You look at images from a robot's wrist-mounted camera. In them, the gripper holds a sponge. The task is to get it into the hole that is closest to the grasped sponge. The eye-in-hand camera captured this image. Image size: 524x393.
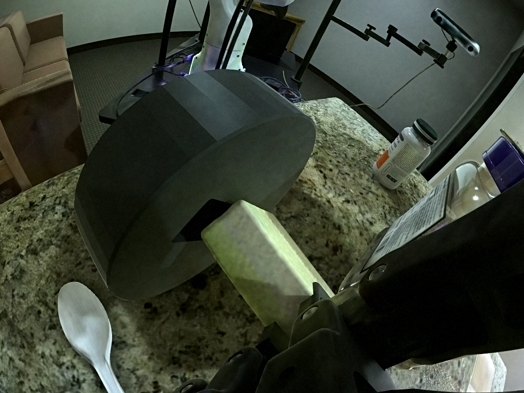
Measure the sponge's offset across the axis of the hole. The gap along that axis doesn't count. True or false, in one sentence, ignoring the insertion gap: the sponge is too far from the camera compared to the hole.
True, it is too far from the camera.
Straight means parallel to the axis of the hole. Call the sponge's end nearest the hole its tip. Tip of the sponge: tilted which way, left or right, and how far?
6° to the right
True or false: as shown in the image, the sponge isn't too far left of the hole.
True
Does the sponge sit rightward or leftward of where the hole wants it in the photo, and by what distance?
Rightward, 7.4 mm
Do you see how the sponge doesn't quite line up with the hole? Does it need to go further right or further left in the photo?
It needs to go further left.
